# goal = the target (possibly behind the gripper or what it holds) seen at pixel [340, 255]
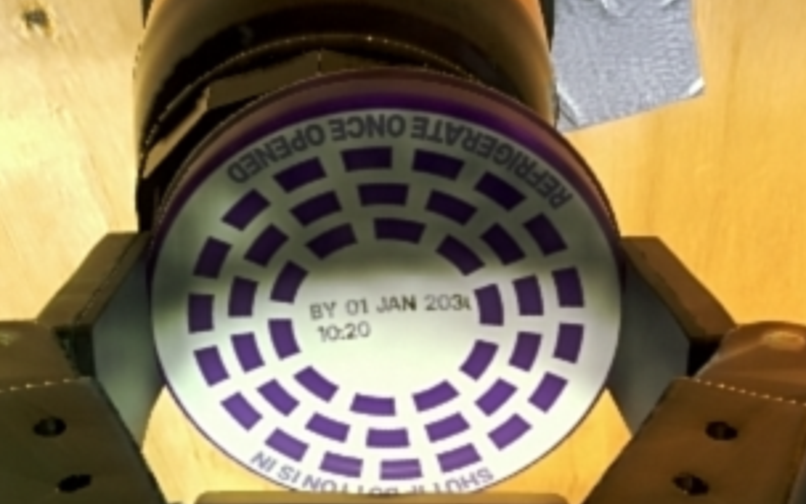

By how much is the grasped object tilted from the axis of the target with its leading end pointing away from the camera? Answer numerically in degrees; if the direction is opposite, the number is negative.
11

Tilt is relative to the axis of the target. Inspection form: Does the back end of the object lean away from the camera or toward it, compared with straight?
The back end leans 11° toward the camera.

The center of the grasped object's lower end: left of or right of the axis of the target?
Right

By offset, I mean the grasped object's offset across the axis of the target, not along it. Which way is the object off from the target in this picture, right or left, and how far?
Right, 6.5 mm

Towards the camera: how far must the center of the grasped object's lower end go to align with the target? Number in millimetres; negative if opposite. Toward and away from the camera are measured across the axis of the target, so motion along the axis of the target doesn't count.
0.6

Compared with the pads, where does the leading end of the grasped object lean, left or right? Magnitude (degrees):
0°

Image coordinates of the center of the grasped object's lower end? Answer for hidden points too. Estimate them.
[386, 291]

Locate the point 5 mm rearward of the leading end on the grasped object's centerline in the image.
[385, 311]

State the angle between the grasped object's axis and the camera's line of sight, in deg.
32

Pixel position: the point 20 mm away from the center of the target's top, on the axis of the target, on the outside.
[337, 355]

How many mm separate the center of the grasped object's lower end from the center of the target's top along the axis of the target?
7.0 mm

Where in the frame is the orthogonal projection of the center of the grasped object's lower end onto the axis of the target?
[339, 288]

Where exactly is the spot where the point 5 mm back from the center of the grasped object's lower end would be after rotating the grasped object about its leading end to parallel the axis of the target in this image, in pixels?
[386, 316]

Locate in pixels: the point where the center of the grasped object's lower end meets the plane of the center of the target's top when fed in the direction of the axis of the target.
[385, 259]
